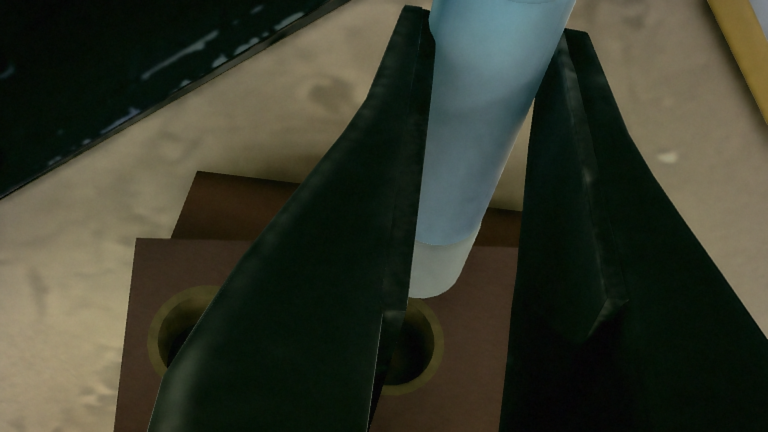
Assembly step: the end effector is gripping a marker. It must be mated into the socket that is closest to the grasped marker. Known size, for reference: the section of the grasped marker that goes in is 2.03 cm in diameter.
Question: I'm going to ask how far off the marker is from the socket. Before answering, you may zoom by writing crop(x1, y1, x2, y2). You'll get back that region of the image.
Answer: crop(240, 42, 630, 432)
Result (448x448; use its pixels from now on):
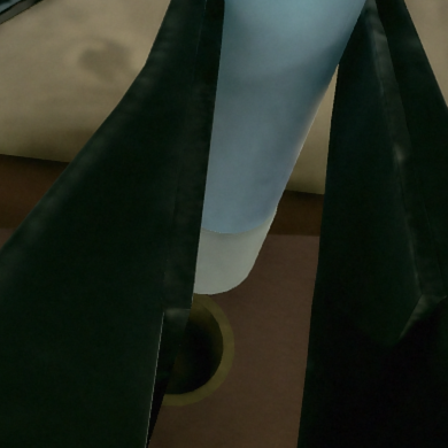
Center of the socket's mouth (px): (171, 342)
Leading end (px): (202, 251)
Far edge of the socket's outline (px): (188, 296)
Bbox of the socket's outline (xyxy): [119, 293, 223, 394]
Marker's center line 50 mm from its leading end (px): (251, 104)
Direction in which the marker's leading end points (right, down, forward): [-0.12, 0.51, 0.85]
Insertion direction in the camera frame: [-0.11, 0.44, 0.89]
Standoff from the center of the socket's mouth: 29.3 mm
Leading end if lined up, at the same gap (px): (188, 297)
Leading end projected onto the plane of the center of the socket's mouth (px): (184, 302)
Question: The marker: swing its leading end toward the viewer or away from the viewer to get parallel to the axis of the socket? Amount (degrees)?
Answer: Away, 5°
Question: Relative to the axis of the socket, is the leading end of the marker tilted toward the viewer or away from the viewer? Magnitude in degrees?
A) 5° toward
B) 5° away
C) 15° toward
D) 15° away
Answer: A
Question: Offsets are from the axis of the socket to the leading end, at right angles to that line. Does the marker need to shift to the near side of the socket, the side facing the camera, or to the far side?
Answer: near
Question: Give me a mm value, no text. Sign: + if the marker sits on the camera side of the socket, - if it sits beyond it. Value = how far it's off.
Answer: -10.2
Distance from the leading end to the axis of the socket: 10.2 mm
